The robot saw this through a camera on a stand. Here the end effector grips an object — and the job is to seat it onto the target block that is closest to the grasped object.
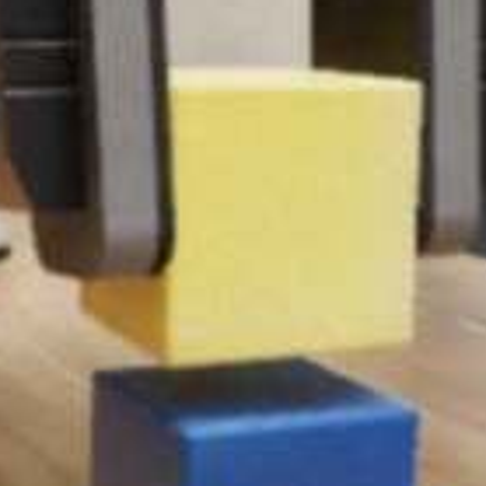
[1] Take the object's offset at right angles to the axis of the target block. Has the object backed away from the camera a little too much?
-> Yes
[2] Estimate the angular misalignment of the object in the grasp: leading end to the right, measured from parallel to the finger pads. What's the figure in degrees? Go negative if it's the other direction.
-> 0
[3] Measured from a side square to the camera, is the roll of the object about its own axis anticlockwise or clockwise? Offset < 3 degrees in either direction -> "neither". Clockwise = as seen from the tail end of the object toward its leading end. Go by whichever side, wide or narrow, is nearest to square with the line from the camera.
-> anticlockwise
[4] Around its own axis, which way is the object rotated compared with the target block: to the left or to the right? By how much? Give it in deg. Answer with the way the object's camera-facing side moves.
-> 1 degree left
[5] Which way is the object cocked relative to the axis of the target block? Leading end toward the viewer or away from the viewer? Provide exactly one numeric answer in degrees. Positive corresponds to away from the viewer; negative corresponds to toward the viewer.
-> 1
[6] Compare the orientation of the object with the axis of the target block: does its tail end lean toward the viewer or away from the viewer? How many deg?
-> 1 degree toward
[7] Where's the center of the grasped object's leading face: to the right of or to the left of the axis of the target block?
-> left
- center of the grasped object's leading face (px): (238, 329)
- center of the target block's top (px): (250, 388)
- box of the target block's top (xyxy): [88, 353, 425, 432]
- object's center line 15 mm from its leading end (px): (241, 183)
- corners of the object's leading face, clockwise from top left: (78, 312), (296, 296), (413, 347), (166, 370)
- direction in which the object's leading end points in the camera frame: [-0.02, 0.98, 0.20]
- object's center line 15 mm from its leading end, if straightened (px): (244, 183)
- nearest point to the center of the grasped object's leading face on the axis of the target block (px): (252, 334)
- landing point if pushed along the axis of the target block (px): (236, 382)
